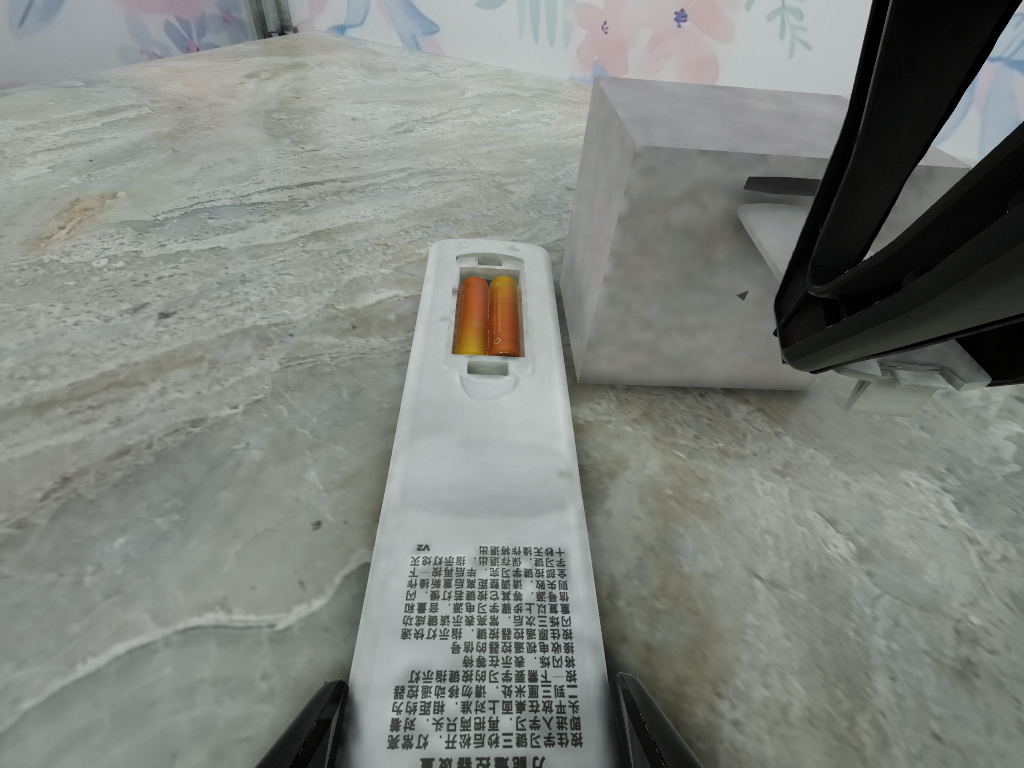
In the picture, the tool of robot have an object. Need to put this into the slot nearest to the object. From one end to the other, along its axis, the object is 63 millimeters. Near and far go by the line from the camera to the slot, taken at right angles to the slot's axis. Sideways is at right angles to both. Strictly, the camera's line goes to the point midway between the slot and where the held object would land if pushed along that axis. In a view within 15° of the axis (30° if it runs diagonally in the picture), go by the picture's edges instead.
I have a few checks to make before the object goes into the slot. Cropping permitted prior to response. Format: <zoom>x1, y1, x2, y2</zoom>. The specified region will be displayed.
<zoom>634, 140, 1024, 530</zoom>
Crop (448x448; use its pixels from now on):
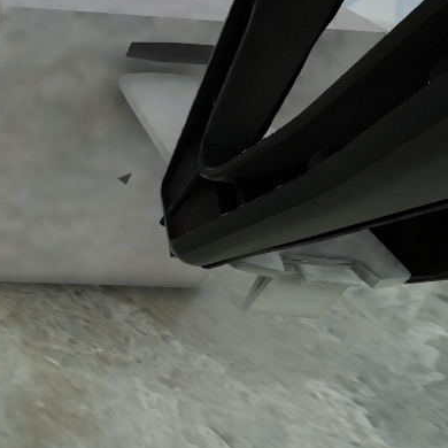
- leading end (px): (171, 79)
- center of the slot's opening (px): (187, 53)
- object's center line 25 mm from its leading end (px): (217, 139)
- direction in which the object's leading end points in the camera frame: [0.06, -0.70, 0.71]
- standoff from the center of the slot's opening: 2.5 mm
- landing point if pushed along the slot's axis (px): (166, 74)
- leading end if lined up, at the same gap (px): (192, 58)

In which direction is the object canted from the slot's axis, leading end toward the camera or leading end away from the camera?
away

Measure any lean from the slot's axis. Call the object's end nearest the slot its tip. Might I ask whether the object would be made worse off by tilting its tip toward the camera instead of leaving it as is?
No
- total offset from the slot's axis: 5.3 mm
